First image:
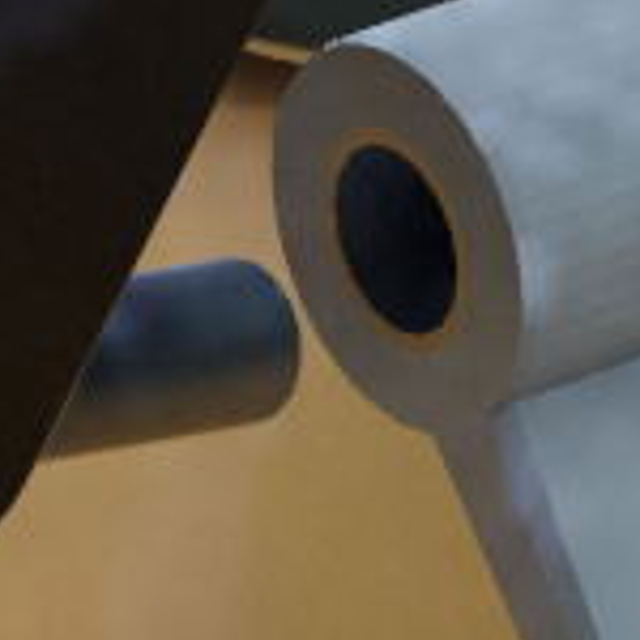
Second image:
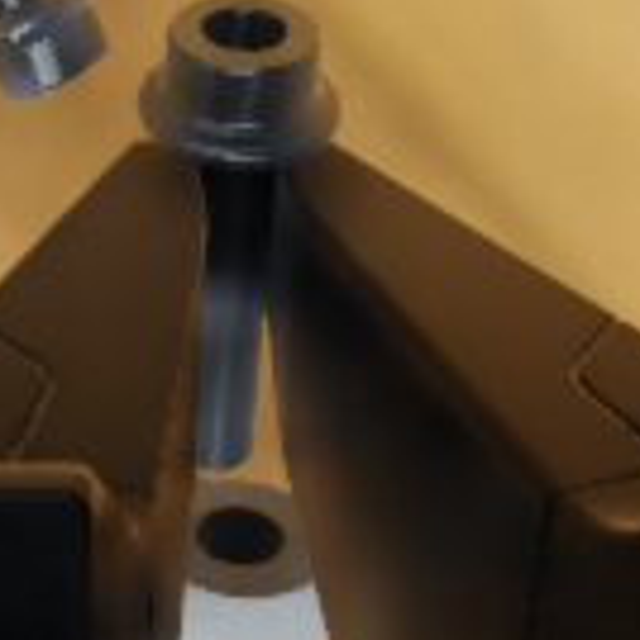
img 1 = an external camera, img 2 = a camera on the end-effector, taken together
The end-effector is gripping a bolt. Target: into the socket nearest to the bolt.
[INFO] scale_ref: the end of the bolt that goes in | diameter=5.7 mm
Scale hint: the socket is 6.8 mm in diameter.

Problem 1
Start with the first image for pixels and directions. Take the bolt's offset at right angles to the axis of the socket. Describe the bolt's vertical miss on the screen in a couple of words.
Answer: Too far down
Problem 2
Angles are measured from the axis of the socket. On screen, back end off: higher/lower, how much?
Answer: Higher, 7°
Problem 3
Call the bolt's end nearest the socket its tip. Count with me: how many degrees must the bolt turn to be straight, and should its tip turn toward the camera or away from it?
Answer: 6 degrees, toward the camera.
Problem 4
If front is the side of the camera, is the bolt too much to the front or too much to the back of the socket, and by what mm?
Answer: Too much to the front, 1.8 mm.
